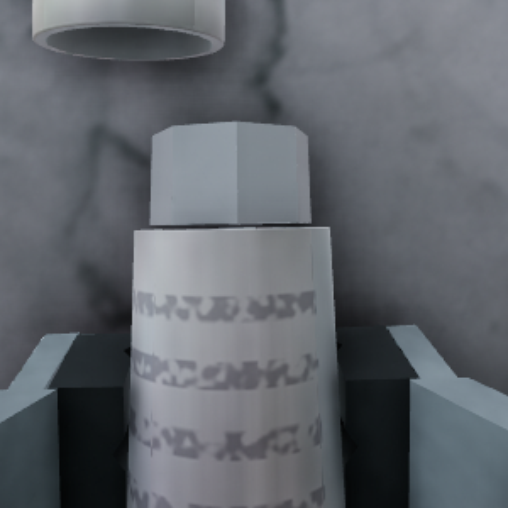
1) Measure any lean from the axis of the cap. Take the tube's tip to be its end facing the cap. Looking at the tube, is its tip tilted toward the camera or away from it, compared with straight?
away
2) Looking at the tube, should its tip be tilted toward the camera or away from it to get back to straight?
toward
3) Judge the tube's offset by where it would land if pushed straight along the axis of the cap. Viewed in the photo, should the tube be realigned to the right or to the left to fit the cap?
Left
